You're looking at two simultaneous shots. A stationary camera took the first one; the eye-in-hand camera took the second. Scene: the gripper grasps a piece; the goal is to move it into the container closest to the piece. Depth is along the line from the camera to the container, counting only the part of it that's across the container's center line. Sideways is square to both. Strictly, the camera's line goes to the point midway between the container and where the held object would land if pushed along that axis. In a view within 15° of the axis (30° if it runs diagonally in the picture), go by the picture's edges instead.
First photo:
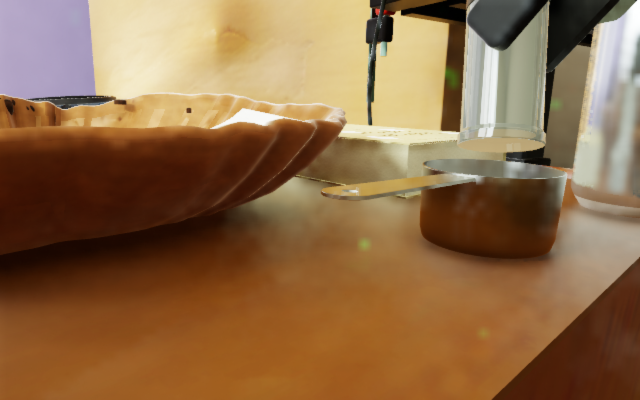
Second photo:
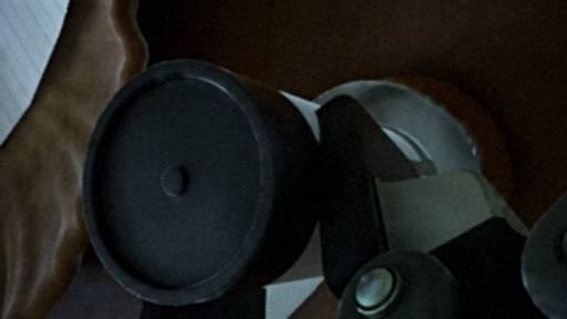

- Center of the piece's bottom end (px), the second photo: (369, 197)
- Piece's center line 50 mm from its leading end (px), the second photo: (251, 187)
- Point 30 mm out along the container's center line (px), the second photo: (310, 227)
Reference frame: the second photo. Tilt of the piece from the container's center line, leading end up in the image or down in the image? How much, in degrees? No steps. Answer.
Down, 12°
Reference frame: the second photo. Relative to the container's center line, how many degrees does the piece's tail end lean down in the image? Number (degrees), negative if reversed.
-12
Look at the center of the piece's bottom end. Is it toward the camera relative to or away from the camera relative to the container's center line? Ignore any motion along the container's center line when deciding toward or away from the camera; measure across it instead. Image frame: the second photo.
Toward
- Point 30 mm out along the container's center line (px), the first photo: (499, 90)
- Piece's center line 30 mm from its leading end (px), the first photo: (503, 72)
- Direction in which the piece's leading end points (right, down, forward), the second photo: [0.49, 0.08, 0.87]
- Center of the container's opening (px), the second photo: (372, 194)
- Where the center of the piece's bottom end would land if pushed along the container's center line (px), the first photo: (497, 167)
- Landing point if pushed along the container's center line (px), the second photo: (384, 188)
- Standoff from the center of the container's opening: 9 mm
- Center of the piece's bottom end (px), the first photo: (499, 145)
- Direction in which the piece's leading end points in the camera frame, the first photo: [-0.07, 1.00, -0.05]
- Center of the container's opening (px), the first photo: (490, 167)
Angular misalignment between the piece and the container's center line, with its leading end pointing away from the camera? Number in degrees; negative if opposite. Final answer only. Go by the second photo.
10
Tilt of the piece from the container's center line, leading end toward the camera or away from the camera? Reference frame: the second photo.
Away
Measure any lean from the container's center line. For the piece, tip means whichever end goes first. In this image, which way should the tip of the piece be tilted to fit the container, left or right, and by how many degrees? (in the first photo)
Left, 3 degrees
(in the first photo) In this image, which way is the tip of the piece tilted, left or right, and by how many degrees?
Right, 3 degrees
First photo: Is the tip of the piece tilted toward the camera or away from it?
toward
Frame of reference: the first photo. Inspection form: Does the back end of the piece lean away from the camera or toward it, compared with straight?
The back end leans 15° away from the camera.
